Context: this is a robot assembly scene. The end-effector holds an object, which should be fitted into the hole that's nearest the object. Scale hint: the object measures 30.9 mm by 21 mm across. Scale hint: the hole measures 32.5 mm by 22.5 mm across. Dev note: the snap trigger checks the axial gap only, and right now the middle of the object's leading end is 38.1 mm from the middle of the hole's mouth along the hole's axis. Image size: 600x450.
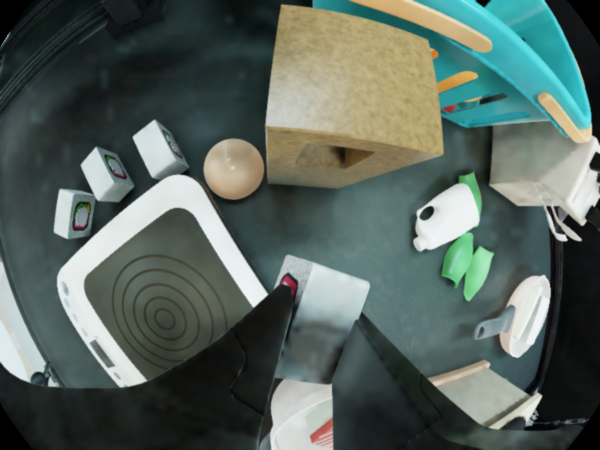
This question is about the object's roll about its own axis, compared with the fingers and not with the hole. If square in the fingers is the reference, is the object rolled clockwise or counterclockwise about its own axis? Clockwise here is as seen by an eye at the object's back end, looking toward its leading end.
clockwise
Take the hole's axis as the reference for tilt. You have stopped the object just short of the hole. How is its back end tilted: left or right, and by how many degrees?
Left, 15°
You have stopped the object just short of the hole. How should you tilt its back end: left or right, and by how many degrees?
Right, 15°
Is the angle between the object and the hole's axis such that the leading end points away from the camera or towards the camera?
away
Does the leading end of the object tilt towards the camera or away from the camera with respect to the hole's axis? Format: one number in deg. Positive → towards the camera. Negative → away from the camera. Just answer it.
-13
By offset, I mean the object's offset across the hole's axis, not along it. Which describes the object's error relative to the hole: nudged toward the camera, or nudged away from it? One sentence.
It's nudged toward the camera.
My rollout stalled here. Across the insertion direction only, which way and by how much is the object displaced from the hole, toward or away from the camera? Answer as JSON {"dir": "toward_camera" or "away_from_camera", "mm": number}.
{"dir": "toward_camera", "mm": 5.4}
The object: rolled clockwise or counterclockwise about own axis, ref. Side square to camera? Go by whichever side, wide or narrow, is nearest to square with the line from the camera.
clockwise
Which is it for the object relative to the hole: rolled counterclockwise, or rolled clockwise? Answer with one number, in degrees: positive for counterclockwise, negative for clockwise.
-9
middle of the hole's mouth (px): x=329, y=158
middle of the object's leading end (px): x=324, y=266
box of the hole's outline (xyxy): [294, 142, 377, 169]
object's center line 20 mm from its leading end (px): x=304, y=321
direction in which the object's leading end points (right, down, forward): [0.34, -0.93, 0.14]
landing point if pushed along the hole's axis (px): x=330, y=154
